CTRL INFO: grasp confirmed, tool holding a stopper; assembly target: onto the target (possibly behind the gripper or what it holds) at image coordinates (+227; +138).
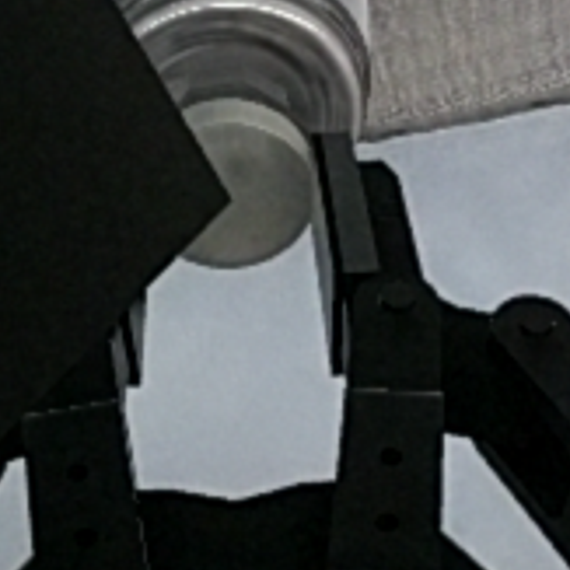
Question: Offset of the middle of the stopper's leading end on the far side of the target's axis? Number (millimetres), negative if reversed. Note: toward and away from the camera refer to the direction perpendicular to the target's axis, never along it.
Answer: 3.9
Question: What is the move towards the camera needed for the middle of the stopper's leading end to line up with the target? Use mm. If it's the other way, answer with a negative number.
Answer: 3.9
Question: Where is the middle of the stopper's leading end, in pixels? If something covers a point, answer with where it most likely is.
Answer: [227, 174]
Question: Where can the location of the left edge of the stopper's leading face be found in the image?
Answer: [142, 179]
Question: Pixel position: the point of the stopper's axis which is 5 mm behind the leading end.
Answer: [227, 189]
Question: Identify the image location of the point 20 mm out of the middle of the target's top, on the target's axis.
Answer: [231, 209]
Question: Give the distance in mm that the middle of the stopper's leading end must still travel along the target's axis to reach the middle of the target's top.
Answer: 5.5 mm
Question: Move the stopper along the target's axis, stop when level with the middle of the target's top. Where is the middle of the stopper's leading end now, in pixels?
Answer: [226, 156]
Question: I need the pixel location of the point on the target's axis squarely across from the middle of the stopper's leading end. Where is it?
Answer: [228, 156]
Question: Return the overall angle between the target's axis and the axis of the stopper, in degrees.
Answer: 6°
